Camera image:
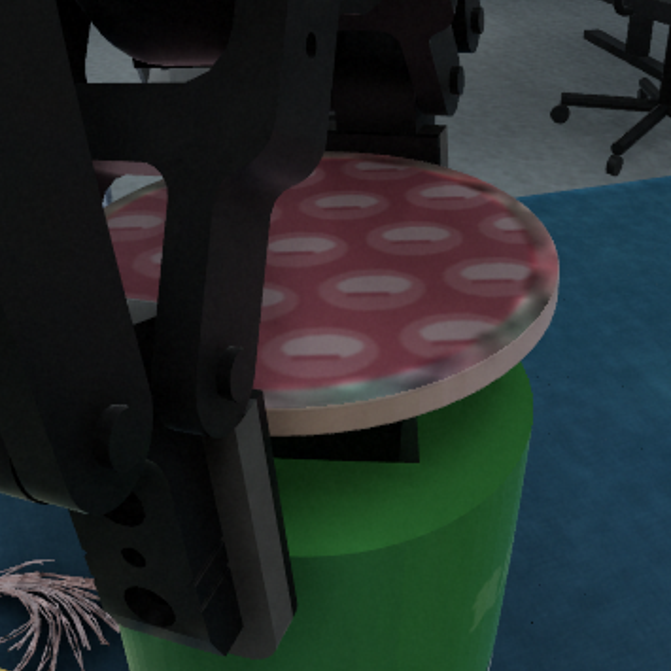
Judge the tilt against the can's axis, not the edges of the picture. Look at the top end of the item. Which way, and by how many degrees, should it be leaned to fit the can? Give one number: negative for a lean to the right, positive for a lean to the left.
-3.5°

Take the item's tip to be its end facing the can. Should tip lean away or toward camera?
away

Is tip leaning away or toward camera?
toward
